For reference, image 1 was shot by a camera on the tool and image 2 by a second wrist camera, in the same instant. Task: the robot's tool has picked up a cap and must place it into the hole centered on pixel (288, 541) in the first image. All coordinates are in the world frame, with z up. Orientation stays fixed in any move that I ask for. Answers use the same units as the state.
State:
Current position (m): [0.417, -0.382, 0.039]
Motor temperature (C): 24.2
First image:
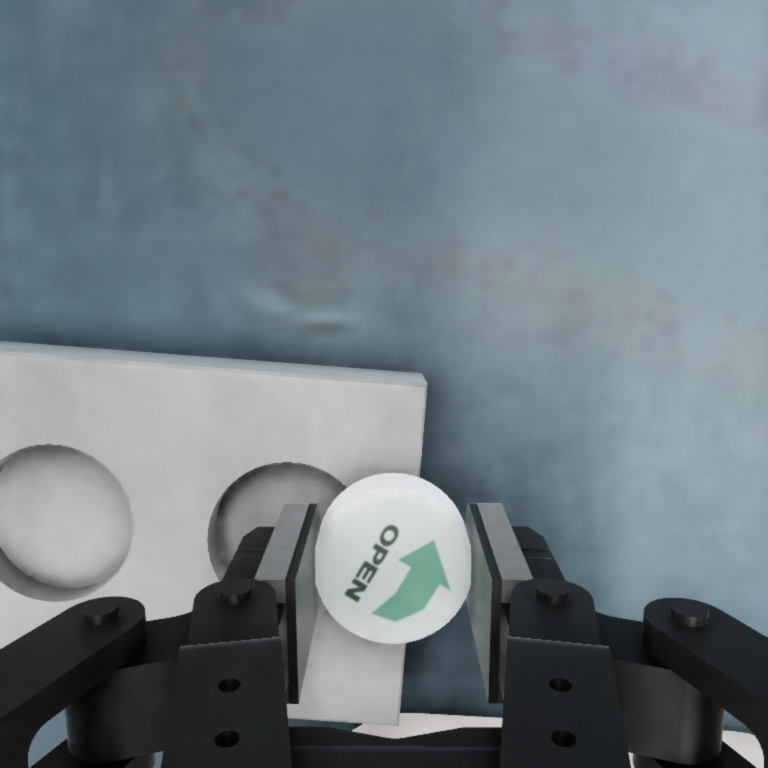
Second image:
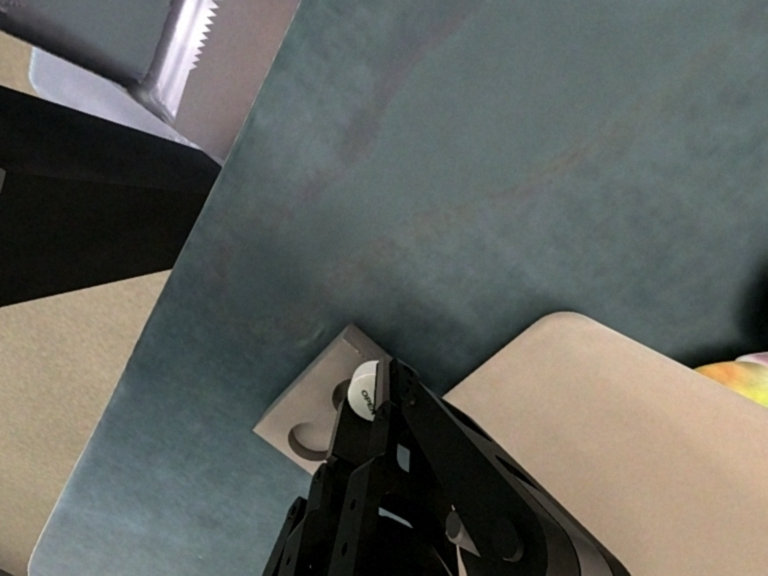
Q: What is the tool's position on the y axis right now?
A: -0.382 m
